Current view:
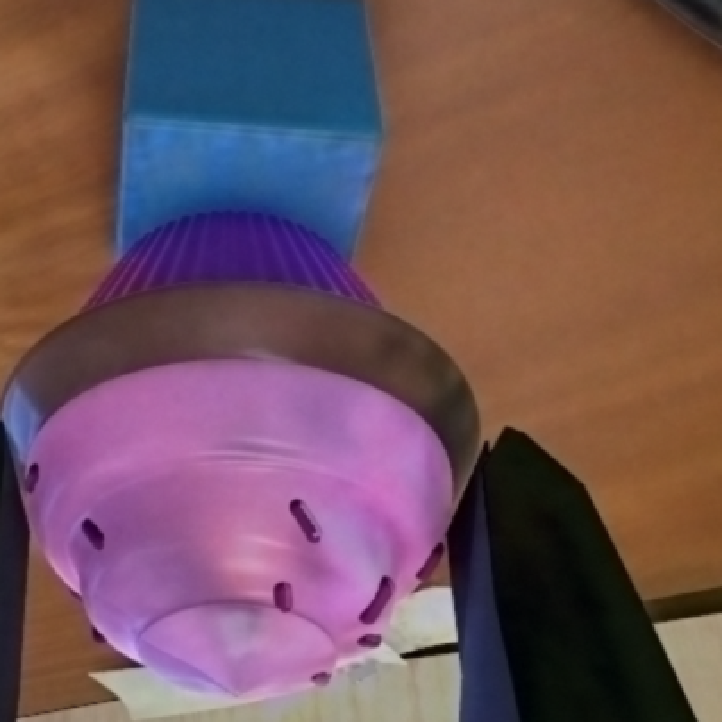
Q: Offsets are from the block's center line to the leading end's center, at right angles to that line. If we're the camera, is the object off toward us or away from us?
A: toward us
